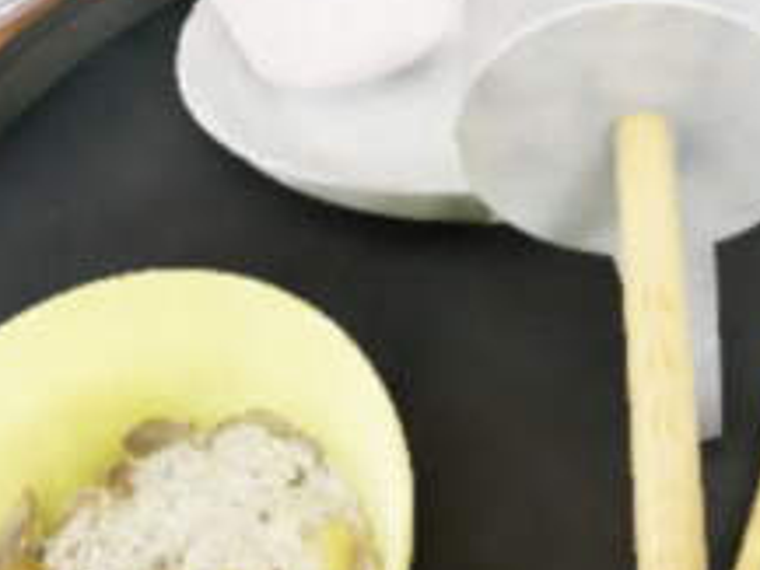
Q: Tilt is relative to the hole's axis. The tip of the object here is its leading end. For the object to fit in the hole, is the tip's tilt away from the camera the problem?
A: No
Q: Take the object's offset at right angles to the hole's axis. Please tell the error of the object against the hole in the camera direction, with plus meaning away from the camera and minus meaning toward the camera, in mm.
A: -3.9 mm
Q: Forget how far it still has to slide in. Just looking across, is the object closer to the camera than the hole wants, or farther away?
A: closer
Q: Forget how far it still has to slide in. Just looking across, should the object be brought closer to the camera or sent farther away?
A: farther away
